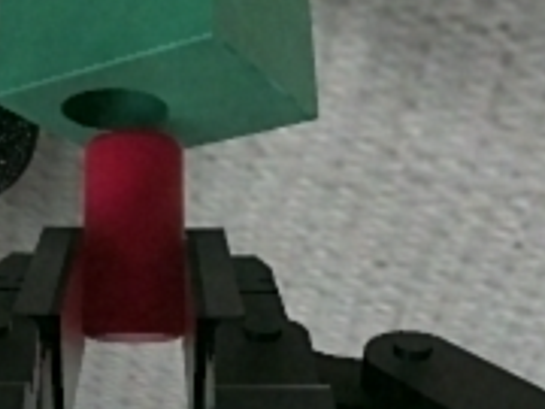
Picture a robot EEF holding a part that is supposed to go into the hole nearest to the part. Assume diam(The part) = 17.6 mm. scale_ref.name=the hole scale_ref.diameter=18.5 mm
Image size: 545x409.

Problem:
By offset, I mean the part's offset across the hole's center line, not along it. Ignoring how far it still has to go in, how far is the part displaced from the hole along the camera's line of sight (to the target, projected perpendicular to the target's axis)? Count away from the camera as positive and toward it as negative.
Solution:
+8.0 mm
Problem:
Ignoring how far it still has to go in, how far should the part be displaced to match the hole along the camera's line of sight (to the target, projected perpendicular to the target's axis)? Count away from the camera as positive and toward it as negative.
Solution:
-8.0 mm
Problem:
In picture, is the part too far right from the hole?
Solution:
Yes
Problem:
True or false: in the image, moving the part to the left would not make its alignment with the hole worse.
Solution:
True
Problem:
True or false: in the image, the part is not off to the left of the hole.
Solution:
True
